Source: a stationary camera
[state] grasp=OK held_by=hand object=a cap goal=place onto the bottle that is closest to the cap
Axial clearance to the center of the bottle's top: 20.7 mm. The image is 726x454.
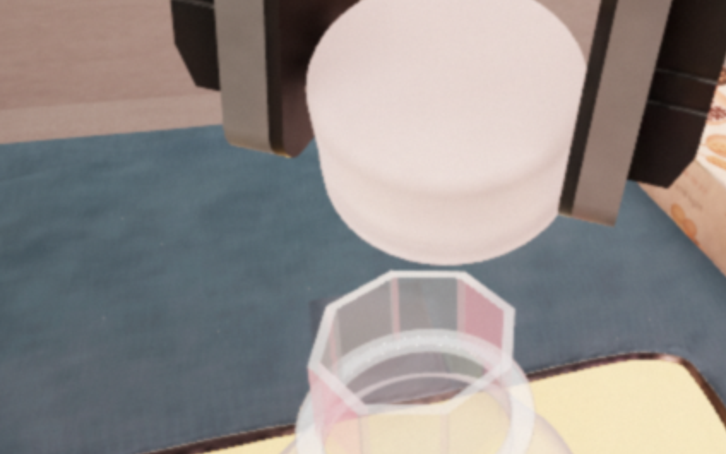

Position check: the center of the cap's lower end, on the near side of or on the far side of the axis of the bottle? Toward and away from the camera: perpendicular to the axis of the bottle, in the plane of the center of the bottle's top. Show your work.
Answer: Lower end at (454, 153), bottle at (416, 335)
Gap along the axis ≈ 20.7 mm
Pushed straight on, it lands at (453, 274)
Its miss has a component of 58.1 px to the far side
Scale that way ≈ 5.26 px/mm
Offset = 58.1 / 5.26 = 11.0 mm
Final answer: far side

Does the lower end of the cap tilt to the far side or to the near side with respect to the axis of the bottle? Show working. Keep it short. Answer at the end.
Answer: If it were straight, the cap would be seen about 56° from end-on
It's seen about 34° from end-on
Its top leans 56 - 34 = 22° to the near side, so its lower end points to the far side
Final answer: far side

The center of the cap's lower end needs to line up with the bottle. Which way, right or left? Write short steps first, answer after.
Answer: Lower end at (454, 153), bottle at (416, 335)
Gap along the axis ≈ 20.7 mm
Pushed straight on, it lands at (453, 274)
Its miss has a component of 37.1 px right
Scale that way ≈ 7.61 px/mm
Offset = 37.1 / 7.61 = 4.9 mm
Final answer: left

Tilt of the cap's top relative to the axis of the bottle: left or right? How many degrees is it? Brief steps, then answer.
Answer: Lower end at (454, 153)
10 mm back along its center line: (452, 106)
If it were straight, that would be at (454, 87)
The difference has a component of 2.5 px left
At about 8.4 px/mm, that's 2.5 / 8.4 = 0.3 mm
Its top leans asin(0.3 / 10) = 2° that way, so its lower end points right
Final answer: 2 degrees left

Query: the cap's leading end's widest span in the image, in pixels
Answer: 254

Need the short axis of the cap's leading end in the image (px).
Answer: 205

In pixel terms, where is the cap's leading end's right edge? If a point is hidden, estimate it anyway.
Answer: (576, 149)

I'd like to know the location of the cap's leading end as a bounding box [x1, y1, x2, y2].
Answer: [323, 60, 577, 265]

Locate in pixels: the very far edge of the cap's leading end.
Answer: (450, 59)

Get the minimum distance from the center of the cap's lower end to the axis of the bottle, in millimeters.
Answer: 12.1

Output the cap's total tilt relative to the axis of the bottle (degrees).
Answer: 21
